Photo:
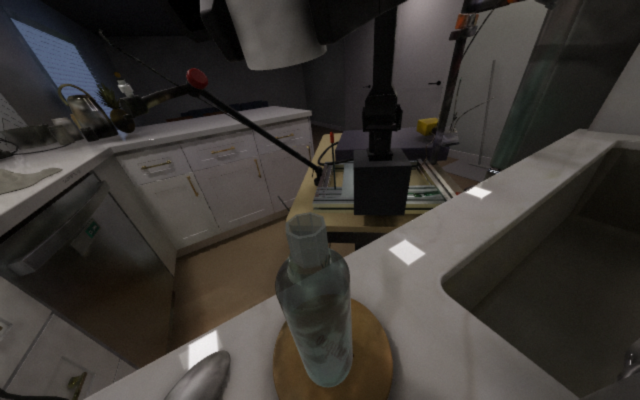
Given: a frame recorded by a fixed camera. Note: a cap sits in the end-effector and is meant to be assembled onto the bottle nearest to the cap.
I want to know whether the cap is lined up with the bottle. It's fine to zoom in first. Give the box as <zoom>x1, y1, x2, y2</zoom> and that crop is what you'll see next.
<zoom>100, 0, 430, 330</zoom>
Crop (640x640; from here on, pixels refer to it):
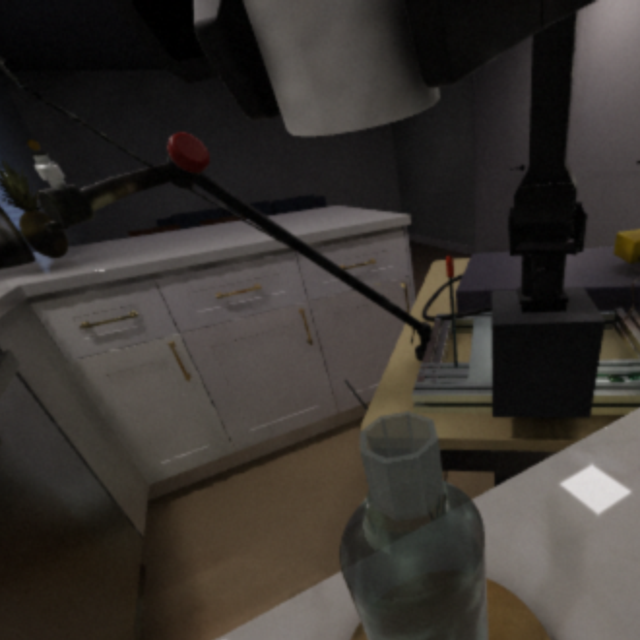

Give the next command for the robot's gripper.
Tilt the cap's tail end 5° to the right and 13° further from the camera, pivoting on its lower end. Move the cap 0.0031 m to the left and 0.0037 m nearer to the camera. Then slide it straight on.
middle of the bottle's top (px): (397, 435)
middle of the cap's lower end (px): (363, 113)
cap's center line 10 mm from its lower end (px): (342, 21)
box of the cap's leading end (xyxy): [287, 94, 439, 137]
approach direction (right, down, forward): [0.10, 0.85, 0.52]
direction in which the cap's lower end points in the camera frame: [0.15, 0.69, 0.70]
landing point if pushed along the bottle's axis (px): (410, 422)
